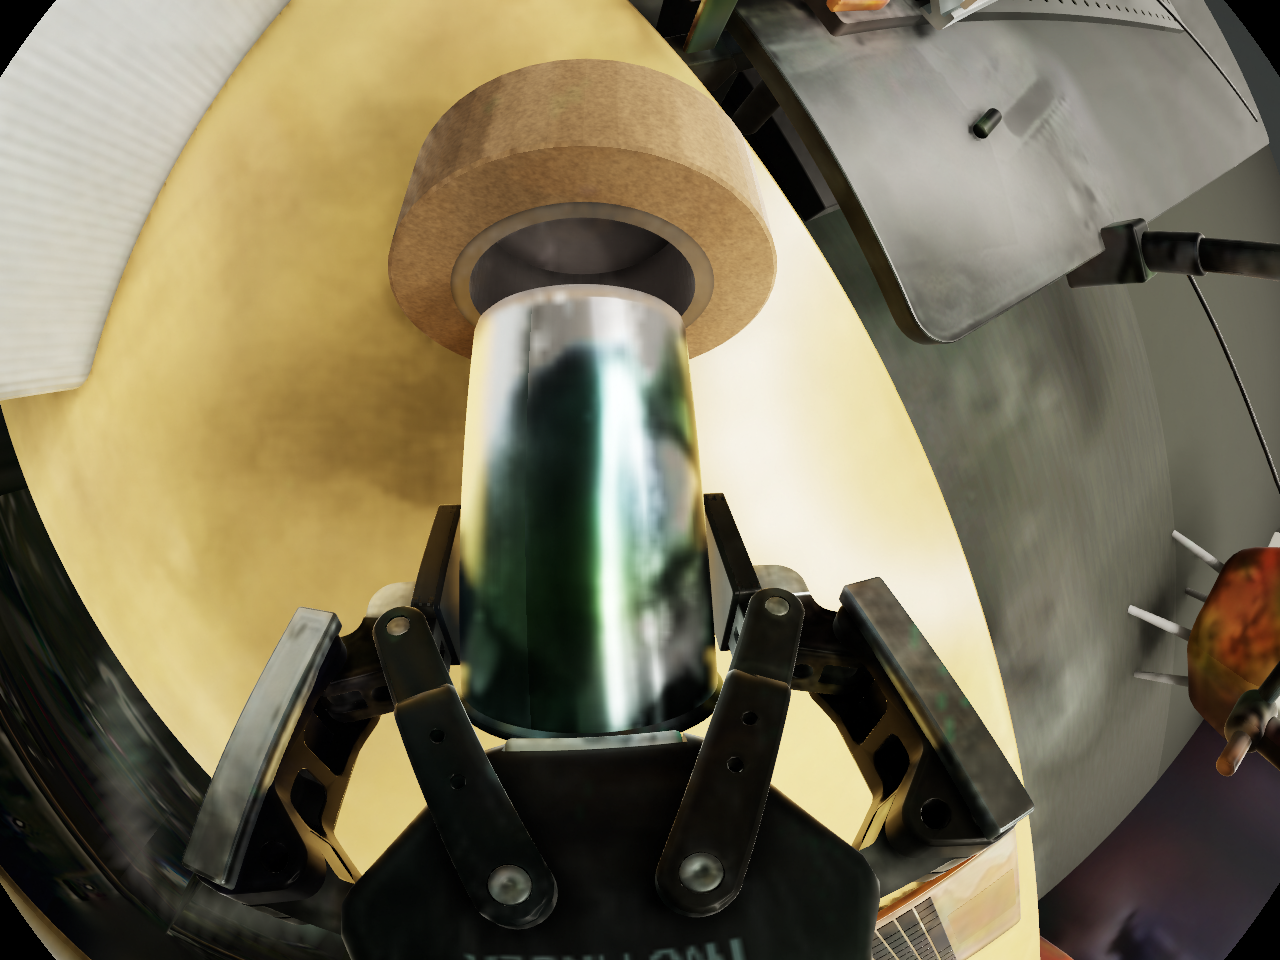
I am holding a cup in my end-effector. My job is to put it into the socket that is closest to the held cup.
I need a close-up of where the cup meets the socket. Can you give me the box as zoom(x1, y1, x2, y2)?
zoom(270, 170, 1060, 960)
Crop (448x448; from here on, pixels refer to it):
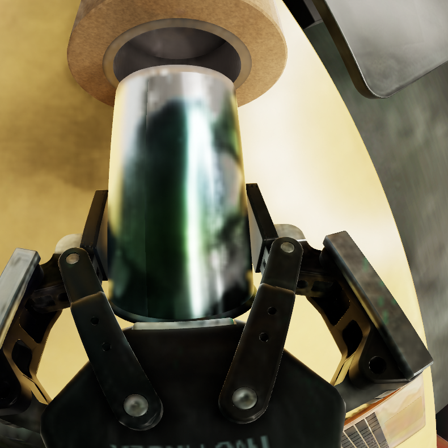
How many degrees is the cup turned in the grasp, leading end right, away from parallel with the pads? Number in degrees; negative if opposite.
+1
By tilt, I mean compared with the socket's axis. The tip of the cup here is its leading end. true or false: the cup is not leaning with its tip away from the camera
true
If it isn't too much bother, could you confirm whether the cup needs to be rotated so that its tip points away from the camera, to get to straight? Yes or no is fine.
Yes
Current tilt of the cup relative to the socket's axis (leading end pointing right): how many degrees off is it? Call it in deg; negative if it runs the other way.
0
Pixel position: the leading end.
(175, 84)
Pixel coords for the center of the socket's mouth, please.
(176, 70)
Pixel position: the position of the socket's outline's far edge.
(176, 101)
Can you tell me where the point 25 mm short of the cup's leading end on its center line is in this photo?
(176, 140)
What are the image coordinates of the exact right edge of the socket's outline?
(240, 72)
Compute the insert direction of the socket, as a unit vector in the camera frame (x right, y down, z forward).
[-0.04, -0.96, 0.26]
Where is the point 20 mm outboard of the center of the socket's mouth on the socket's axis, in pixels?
(176, 109)
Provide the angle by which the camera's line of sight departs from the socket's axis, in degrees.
54 degrees
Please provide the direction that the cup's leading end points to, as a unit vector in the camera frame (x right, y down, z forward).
[-0.02, -1.00, 0.03]
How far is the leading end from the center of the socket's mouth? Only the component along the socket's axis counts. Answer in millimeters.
7.2 mm
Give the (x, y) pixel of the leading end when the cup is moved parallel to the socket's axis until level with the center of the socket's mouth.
(175, 70)
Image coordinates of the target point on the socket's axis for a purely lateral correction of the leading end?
(176, 84)
